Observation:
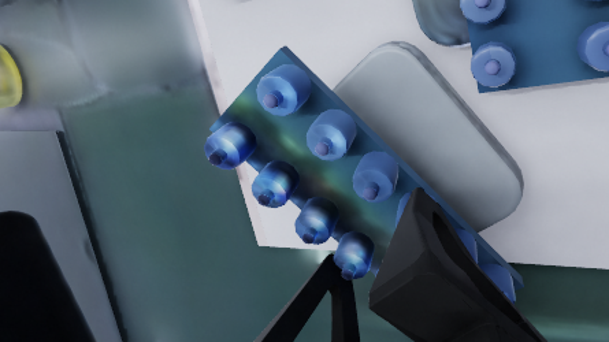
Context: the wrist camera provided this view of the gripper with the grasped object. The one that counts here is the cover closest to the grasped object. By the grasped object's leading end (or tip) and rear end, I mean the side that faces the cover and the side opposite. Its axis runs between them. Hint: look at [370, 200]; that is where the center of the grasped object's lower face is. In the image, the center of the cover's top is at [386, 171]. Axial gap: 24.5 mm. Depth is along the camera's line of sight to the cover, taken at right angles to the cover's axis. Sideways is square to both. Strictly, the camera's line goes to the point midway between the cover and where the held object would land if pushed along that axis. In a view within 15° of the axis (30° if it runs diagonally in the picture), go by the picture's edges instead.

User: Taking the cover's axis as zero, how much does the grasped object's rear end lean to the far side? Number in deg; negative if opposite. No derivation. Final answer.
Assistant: 3
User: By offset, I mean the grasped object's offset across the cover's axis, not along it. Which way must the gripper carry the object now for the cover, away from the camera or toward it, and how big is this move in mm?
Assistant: Toward the camera, 4.2 mm.
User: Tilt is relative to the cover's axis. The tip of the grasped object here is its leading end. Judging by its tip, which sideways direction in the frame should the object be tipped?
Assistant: Right
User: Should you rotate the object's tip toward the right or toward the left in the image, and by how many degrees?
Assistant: Toward the right, 12°
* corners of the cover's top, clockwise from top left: [271, 148], [392, 30], [538, 202], [382, 285]
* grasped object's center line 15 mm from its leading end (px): [363, 221]
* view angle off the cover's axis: 33 deg
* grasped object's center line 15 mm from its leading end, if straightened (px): [358, 217]
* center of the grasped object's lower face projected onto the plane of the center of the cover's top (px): [386, 179]
